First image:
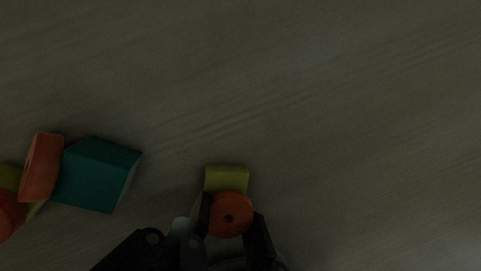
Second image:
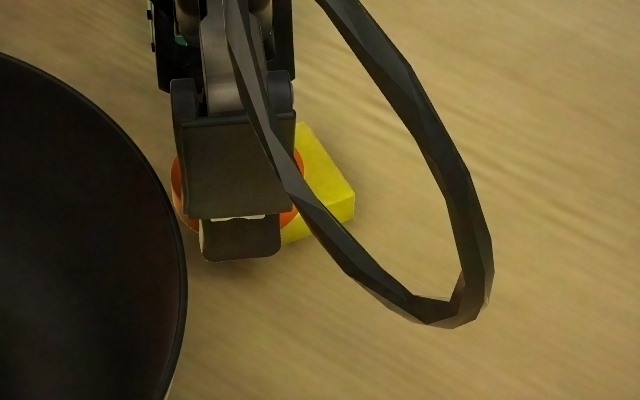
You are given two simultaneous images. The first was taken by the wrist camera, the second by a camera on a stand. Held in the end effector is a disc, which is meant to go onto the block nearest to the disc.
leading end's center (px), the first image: [227, 209]
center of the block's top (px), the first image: [226, 190]
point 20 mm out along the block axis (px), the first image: [229, 209]
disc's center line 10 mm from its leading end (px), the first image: [228, 219]
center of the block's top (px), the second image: [283, 173]
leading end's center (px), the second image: [239, 194]
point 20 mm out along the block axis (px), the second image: [284, 125]
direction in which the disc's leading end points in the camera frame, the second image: [0.01, 0.68, 0.73]
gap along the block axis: 1.4 mm
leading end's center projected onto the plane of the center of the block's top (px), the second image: [239, 198]
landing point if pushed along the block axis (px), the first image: [227, 207]

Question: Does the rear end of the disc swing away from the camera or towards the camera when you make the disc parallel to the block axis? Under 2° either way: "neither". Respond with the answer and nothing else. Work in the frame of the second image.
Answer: towards

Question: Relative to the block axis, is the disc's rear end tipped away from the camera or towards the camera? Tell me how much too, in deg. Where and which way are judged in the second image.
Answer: 3° away

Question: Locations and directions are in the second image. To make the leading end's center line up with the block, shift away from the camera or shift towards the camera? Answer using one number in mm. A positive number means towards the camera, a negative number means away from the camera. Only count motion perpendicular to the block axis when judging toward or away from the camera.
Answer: -9.5

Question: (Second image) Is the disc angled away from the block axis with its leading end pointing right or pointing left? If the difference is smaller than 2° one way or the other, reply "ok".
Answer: right

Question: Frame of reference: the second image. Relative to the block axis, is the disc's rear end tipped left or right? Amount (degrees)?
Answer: 3° left

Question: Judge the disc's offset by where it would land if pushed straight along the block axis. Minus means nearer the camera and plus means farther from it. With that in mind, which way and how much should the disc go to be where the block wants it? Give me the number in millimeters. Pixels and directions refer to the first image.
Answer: -15.6 mm
